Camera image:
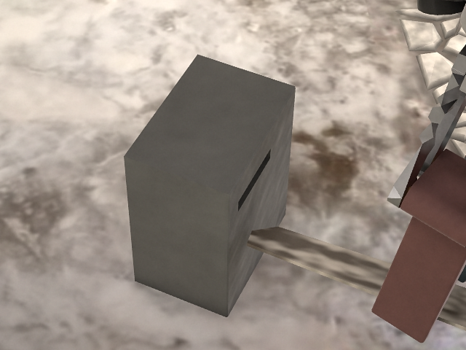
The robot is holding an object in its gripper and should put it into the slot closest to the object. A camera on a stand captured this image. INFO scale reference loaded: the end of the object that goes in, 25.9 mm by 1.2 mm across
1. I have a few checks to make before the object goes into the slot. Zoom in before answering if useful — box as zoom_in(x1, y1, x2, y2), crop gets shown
zoom_in(120, 70, 390, 340)
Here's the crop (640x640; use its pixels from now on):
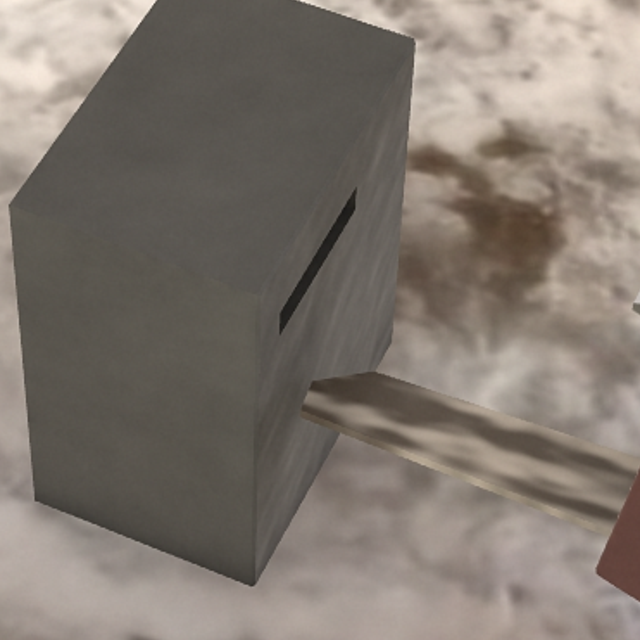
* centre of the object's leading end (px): (311, 384)
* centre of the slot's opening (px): (318, 259)
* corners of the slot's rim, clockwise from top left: (356, 185), (355, 209), (279, 336), (279, 312)
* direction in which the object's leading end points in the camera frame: [-0.84, -0.28, 0.46]
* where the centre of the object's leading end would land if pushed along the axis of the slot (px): (288, 375)
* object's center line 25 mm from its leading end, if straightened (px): (451, 436)
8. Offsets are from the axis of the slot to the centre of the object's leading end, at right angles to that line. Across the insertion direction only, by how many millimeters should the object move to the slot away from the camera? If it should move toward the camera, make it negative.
-7.1 mm
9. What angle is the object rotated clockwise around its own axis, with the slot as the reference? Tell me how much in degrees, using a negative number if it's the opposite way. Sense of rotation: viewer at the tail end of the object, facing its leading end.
28
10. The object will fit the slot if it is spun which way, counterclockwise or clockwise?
counterclockwise
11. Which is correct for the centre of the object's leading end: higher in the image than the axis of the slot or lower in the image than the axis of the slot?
lower
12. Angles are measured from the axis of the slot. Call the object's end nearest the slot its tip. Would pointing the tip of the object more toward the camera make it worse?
No
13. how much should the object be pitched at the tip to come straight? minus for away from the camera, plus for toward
+12°
